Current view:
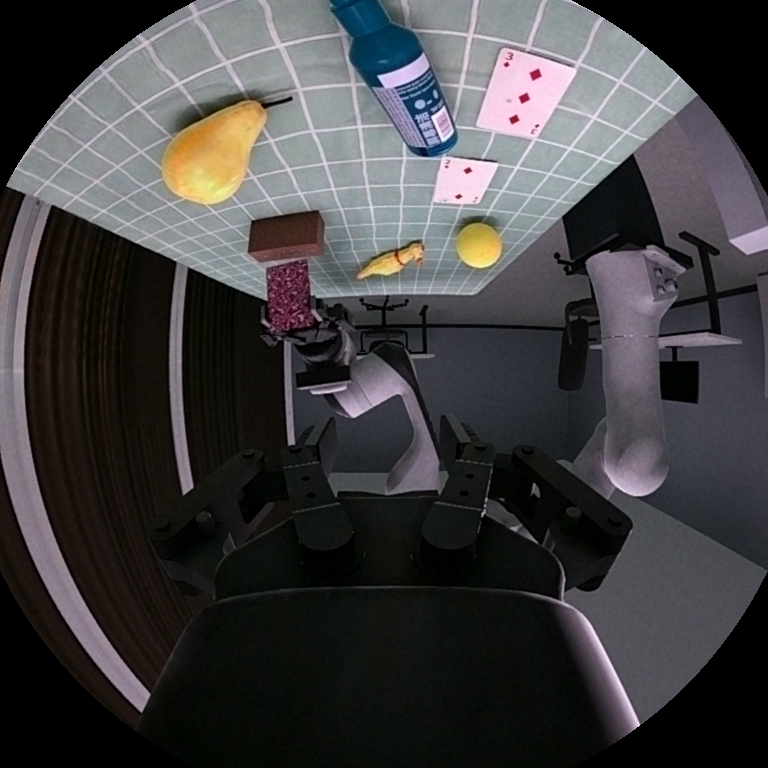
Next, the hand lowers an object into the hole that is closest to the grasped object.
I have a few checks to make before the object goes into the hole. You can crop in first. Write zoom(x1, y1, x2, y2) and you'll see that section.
zoom(210, 200, 360, 350)
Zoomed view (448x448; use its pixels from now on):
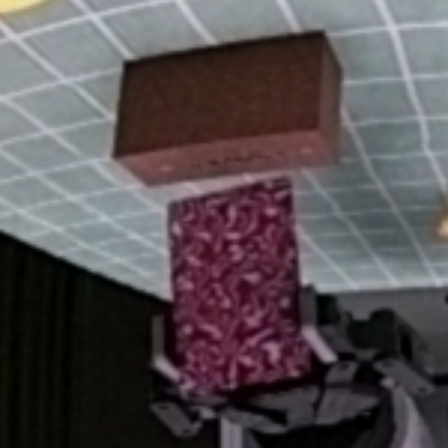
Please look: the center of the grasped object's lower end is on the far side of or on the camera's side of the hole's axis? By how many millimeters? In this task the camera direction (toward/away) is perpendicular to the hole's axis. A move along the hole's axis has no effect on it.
Can't tell exactly from this view: somewhere between 15 mm to the camera's side and 0 mm. I'd look again from closer, or from another side.
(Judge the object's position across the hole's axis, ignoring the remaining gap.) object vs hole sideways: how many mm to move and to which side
2 mm, right
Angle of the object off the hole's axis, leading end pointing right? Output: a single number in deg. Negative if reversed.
-6.5
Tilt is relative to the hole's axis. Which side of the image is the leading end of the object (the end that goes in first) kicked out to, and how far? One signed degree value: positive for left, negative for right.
6.5°
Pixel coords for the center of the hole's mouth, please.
(234, 160)
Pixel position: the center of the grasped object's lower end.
(227, 187)
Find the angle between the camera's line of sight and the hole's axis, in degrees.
67.0 deg
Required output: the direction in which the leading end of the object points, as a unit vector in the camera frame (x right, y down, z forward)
[-0.14, -0.99, -0.05]
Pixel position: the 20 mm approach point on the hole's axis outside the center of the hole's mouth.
(232, 202)
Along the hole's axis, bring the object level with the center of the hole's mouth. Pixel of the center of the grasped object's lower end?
(229, 154)
